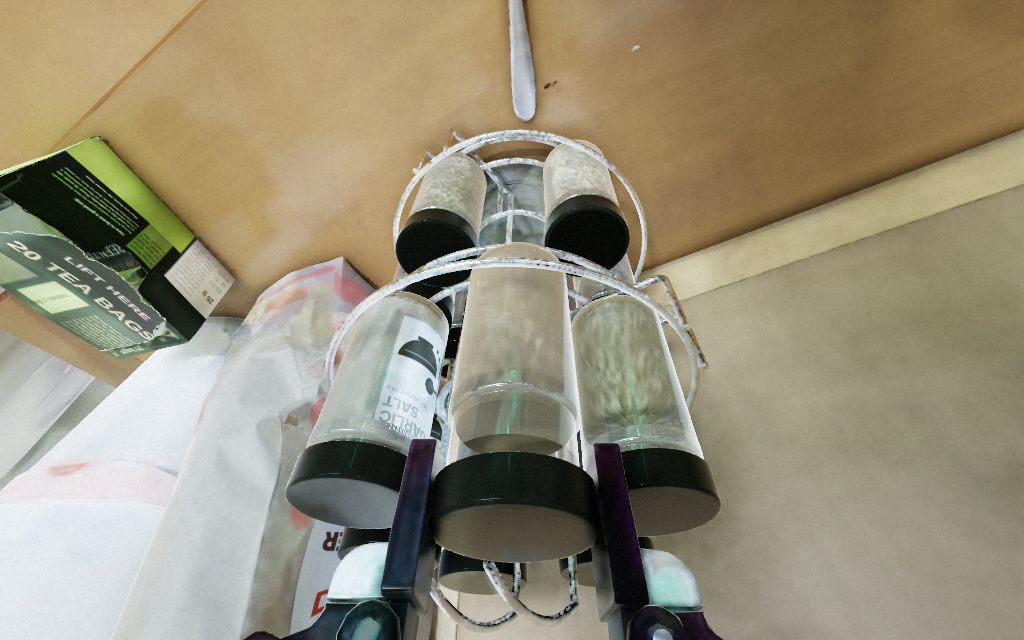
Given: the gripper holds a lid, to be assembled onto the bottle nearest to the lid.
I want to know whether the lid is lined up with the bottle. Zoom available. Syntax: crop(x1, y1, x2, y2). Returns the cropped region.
crop(390, 330, 630, 570)
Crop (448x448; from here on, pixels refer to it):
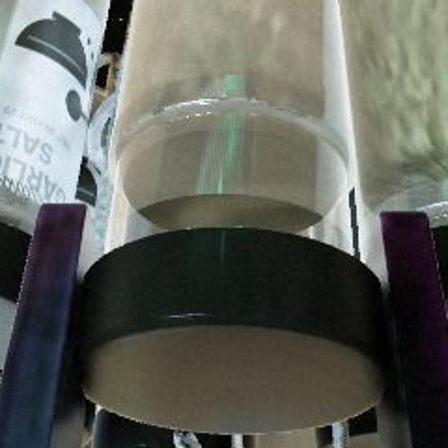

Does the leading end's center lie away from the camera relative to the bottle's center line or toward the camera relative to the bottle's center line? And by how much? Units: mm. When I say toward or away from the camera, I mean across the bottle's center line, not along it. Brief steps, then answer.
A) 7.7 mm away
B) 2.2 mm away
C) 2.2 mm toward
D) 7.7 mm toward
Leading end at (231,299), bottle at (230,192)
Gap along the axis ≈ 19.5 mm
Pushed straight on, it lands at (234,185)
Its miss has a component of 7.0 px toward the camera
Scale that way ≈ 3.14 px/mm
Offset = 7.0 / 3.14 = 2.2 mm
So: C

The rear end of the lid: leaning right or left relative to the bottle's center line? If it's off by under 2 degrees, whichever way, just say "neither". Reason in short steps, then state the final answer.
Leading end at (231,299)
10 mm back along its center line: (230,369)
If it were straight, that would be at (230,369)
The difference has a component of 0.1 px right
At about 7.07 px/mm, that's 0.1 / 7.07 = 0.0 mm
Its rear end leans asin(0.0 / 10) = 0° that way
So: neither

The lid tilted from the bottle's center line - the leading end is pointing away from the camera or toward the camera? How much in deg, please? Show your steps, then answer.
If it were straight, the lid would be seen about 66° from end-on
It's seen about 67° from end-on
Its rear end leans 67 - 66 = 1° away from the camera, so its leading end points toward the camera
So: Toward, 1 degree

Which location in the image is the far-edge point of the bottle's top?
(229,244)

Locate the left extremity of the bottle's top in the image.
(121,188)

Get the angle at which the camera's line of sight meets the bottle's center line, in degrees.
59 degrees
